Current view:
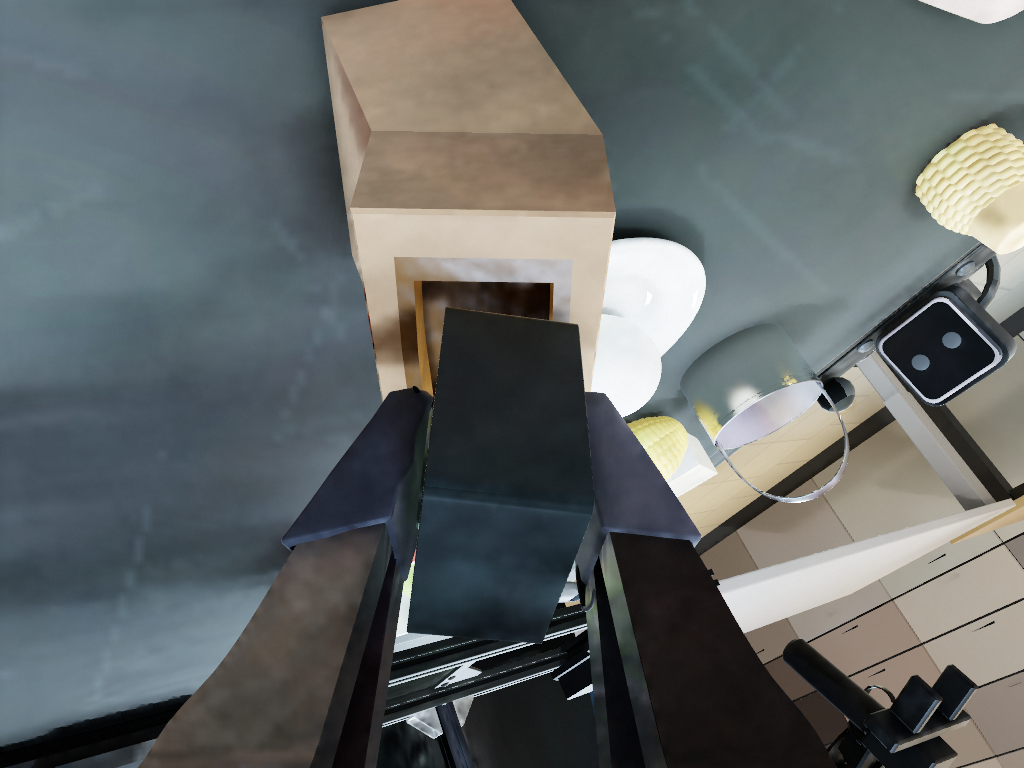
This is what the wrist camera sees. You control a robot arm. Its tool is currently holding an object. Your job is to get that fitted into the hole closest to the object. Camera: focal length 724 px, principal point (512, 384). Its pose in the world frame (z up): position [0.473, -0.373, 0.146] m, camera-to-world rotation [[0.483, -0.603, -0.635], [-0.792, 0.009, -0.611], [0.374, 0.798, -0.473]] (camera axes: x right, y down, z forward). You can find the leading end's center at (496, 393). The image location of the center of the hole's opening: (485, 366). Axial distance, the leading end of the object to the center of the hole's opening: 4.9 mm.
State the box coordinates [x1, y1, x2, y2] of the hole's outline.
[410, 280, 556, 435]
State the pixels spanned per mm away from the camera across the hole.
4.0
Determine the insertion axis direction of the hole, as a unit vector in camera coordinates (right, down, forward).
[0.00, -0.72, 0.69]
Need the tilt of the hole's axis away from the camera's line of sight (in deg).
45
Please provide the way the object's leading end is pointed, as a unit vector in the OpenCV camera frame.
[0.01, -0.69, 0.73]
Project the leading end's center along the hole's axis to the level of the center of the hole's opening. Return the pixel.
(496, 373)
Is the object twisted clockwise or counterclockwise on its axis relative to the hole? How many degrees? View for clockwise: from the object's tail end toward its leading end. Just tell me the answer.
8 deg clockwise
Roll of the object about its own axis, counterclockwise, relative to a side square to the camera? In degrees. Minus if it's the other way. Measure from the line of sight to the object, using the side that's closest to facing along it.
-7
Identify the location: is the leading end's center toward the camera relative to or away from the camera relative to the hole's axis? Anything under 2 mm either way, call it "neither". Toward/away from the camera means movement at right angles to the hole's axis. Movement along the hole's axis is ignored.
neither
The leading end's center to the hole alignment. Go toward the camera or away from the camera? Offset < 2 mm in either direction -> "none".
none
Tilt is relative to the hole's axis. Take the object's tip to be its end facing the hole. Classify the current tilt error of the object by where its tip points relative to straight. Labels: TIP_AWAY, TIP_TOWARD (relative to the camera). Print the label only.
TIP_AWAY
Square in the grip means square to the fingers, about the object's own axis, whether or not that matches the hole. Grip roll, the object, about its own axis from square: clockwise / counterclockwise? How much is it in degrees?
7 deg clockwise
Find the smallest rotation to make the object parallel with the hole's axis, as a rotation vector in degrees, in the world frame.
[2, -2, 1]
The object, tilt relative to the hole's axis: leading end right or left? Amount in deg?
0 deg
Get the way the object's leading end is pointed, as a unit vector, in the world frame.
[-0.04, -0.46, -0.89]
